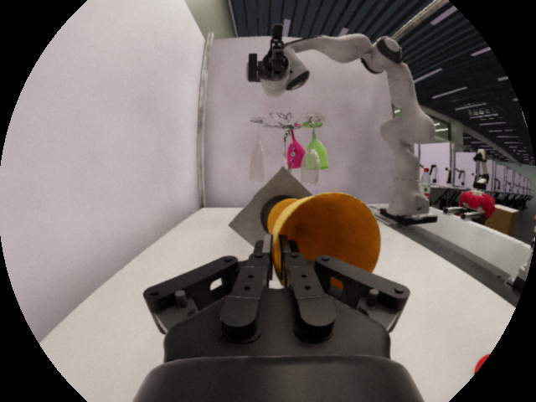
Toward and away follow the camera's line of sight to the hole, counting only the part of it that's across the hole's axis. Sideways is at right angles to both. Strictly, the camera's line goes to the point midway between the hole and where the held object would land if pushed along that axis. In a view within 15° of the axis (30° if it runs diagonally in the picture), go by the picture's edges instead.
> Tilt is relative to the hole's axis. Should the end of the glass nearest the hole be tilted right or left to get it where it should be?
right

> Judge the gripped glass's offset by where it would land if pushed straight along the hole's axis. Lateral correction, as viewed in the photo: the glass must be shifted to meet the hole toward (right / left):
Left

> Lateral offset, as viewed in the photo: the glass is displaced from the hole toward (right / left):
Right

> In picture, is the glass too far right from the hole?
Yes

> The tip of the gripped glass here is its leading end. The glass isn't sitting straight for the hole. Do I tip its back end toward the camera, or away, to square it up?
Away

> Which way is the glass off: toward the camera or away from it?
Away from the camera, 6 mm.

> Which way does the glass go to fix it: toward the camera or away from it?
Toward the camera, 6 mm.

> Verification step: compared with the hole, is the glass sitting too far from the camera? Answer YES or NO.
YES
